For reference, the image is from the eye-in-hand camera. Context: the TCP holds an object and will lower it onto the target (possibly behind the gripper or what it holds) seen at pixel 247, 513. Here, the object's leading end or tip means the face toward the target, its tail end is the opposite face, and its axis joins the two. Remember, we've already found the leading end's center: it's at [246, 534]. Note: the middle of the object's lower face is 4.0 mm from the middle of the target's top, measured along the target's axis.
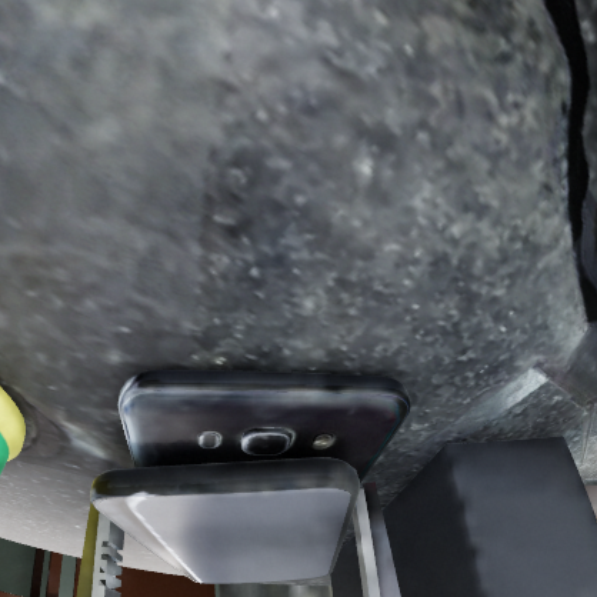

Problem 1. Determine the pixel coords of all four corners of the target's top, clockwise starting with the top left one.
[119, 397], [417, 403], [302, 558], [167, 559]

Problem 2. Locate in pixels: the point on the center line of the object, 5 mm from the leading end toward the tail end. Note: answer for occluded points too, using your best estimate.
[247, 546]

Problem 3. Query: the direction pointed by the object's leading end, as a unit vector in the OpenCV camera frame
[-0.05, -0.77, 0.64]

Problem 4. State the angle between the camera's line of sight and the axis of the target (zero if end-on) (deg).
70

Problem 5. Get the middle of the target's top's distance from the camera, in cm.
16.5 cm

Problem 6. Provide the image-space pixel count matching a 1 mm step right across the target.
2.7

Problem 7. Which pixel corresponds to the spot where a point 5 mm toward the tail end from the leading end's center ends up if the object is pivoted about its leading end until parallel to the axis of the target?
[247, 545]

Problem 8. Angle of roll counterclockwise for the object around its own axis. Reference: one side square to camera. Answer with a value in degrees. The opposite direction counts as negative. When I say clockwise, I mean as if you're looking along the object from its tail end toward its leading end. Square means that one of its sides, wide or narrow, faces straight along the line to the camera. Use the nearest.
6

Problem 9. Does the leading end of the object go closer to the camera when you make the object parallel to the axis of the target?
No

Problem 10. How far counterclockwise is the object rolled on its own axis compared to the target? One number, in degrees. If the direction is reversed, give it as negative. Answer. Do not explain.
12

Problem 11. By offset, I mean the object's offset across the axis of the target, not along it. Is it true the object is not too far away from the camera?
No

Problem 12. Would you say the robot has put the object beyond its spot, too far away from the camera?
Yes

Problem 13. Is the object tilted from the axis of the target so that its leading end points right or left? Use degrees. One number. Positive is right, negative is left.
1
